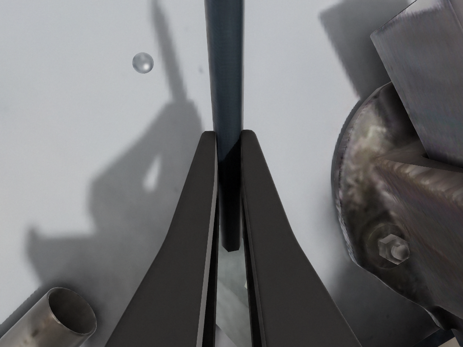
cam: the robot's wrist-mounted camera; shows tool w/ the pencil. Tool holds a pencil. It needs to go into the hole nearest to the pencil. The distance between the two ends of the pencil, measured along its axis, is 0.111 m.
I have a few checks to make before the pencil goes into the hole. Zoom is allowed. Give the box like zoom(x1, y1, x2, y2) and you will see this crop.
zoom(140, 150, 310, 320)
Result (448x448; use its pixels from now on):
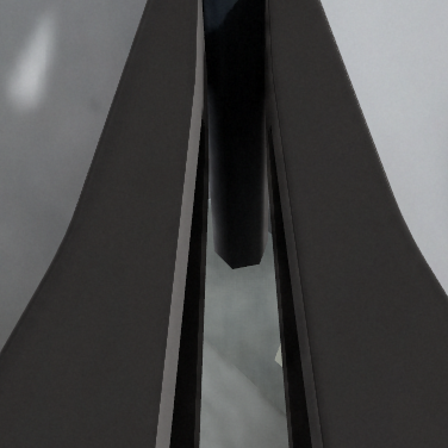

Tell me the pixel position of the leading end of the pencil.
(241, 246)

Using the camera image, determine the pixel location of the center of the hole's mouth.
(306, 353)

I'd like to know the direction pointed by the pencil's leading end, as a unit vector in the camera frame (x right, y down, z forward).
[0.02, 0.67, 0.74]

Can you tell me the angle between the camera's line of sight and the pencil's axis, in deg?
30.6°

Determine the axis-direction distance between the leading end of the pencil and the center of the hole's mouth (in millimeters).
8.8 mm

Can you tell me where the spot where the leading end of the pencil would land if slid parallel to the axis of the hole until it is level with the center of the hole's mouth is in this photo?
(242, 289)

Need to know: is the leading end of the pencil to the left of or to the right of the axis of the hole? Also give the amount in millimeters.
left, 8.7 mm

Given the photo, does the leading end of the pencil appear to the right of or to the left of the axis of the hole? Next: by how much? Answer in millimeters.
left, 8.7 mm

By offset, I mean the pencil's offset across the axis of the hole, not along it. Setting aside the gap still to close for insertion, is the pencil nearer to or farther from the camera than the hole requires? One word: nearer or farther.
farther

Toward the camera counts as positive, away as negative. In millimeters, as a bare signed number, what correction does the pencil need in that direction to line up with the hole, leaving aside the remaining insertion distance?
11.1

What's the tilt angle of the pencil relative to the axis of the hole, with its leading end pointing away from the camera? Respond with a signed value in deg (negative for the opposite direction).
13.0

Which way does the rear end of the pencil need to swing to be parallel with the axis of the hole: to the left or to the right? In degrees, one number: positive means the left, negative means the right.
1.0
